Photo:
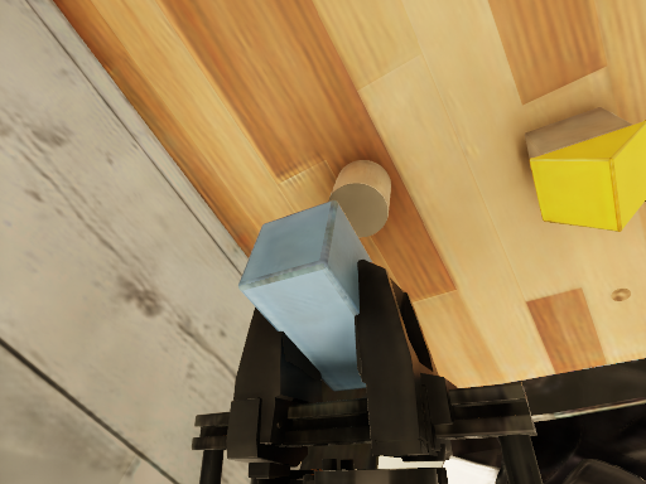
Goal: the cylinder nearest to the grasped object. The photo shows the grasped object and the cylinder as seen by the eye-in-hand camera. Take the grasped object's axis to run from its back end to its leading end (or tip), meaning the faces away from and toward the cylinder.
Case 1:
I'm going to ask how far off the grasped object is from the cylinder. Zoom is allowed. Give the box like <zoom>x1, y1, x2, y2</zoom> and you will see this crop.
<zoom>160, 100, 440, 380</zoom>
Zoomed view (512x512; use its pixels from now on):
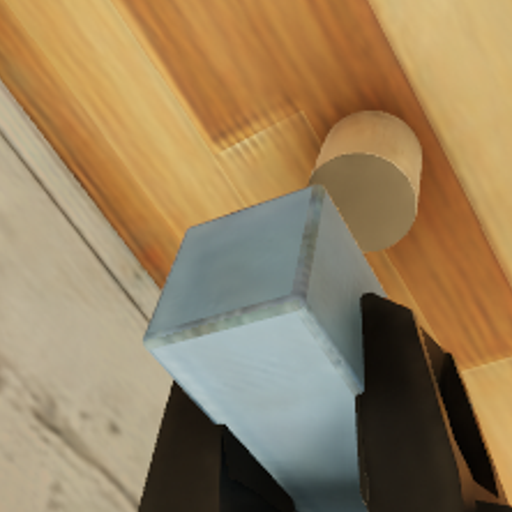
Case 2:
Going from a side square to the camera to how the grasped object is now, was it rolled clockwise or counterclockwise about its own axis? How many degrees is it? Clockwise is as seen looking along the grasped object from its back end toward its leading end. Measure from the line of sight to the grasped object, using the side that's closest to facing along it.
Counterclockwise, 32°
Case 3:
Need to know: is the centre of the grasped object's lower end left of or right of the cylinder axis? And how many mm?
Left, 1 mm
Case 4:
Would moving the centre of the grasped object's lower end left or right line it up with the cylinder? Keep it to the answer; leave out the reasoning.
Right
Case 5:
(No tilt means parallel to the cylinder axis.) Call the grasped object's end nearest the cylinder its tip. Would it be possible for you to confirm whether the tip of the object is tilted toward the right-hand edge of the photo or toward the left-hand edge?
It is tilted toward the left-hand edge.
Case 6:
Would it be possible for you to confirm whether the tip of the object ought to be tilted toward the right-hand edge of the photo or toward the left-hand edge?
It ought to be tilted toward the right-hand edge.
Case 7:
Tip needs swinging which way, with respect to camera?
Away from the camera.
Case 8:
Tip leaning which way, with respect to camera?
Toward the camera.
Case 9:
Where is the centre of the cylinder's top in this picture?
[359, 205]
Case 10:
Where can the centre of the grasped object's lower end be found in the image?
[326, 317]
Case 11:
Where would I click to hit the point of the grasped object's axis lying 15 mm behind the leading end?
[317, 376]
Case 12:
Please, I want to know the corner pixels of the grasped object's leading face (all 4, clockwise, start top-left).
[184, 225], [322, 177], [447, 395], [329, 417]
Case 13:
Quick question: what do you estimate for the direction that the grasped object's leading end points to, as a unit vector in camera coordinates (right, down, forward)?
[0.14, -0.66, 0.74]
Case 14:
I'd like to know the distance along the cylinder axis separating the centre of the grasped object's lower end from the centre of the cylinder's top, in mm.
45 mm
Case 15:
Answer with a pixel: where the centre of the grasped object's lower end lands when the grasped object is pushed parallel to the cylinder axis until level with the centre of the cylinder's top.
[354, 210]
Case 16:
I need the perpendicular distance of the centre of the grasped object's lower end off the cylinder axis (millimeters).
2 mm
